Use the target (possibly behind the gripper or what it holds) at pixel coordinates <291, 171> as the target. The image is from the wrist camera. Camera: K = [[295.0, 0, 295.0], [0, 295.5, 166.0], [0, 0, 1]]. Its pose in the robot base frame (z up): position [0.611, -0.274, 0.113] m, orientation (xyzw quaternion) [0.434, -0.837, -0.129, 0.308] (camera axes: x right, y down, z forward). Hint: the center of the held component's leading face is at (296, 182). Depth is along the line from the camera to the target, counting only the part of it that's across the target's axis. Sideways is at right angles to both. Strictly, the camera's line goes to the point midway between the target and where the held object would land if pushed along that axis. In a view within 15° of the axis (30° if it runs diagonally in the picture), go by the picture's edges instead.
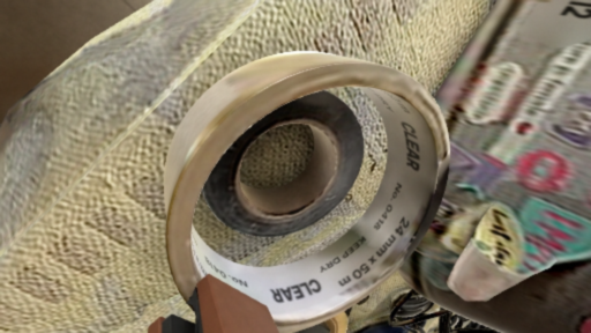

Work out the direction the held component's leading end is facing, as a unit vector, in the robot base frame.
[-0.08, 0.00, -1.00]
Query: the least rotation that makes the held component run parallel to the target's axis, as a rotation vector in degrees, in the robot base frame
[0, -5, 0]
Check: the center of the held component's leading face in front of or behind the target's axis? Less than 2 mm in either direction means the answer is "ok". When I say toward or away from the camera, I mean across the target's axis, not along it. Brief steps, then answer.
Leading end at (296, 182), target at (291, 171)
Gap along the axis ≈ 6.6 mm
Pushed straight on, it lands at (290, 173)
Its miss has a component of 0.5 px away from the viewer
Scale that way ≈ 1.94 px/mm
Offset = 0.5 / 1.94 = 0.3 mm
=> ok
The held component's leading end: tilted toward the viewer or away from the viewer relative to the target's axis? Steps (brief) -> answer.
If it were straight, the held component would be seen about 42° from end-on
It's seen about 37° from end-on
Its back end leans 42 - 37 = 5° toward the viewer, so its leading end points away from the viewer
=> Away
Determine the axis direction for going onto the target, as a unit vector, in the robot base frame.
[0.00, 0.00, -1.00]
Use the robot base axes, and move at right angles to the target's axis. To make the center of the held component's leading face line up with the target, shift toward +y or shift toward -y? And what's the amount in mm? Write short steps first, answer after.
Move to the right ≈ 0.7 mm, along [0.04, -1.00, 0.00]
Move away from the viewer ≈ -0.3 mm, along [-1.00, -0.04, 0.00]
y: 0.7 × -1.0 + -0.3 × -0.04 = -0.7 mm
=> -y, 0.7 mm
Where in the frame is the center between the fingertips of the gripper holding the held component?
(213, 318)
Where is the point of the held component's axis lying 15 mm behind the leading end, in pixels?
(313, 202)
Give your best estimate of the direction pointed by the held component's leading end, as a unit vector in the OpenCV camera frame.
[-0.37, -0.43, 0.83]
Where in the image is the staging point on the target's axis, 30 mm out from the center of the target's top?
(328, 218)
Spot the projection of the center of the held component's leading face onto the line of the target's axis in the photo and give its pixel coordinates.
(298, 180)
